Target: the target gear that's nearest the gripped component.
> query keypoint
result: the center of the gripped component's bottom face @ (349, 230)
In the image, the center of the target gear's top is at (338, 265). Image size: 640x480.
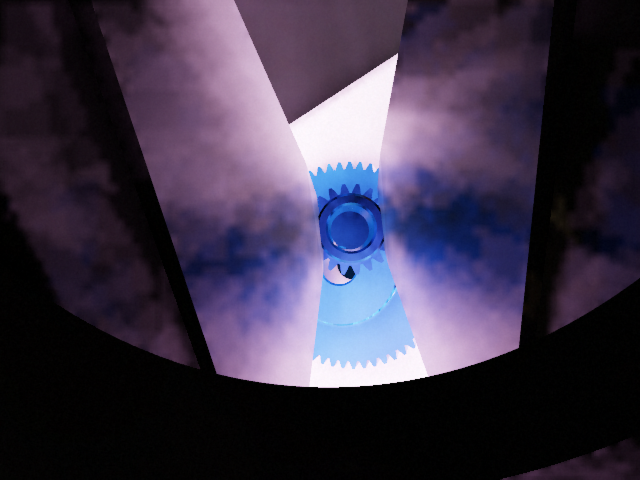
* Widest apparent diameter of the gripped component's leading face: 84 px
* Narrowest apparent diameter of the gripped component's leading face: 82 px
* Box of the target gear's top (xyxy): [282, 206, 399, 326]
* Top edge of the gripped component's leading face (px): (349, 188)
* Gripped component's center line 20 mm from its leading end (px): (351, 228)
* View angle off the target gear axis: 12.6 degrees
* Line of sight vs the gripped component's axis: 1.6 degrees
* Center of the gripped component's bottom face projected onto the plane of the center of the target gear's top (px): (353, 231)
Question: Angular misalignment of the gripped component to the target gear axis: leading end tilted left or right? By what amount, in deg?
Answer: Left, 11.8 degrees
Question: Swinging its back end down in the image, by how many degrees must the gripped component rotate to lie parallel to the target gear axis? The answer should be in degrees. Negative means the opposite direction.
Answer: -1.1
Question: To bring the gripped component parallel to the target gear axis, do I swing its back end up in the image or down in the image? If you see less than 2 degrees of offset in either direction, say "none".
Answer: none
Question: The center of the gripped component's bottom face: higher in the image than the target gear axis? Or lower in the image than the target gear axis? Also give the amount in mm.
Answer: Higher, 9.6 mm
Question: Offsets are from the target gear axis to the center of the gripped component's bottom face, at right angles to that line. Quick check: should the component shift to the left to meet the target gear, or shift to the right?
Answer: It should shift to the left.
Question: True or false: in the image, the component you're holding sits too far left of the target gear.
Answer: False
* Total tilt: 11.8 degrees
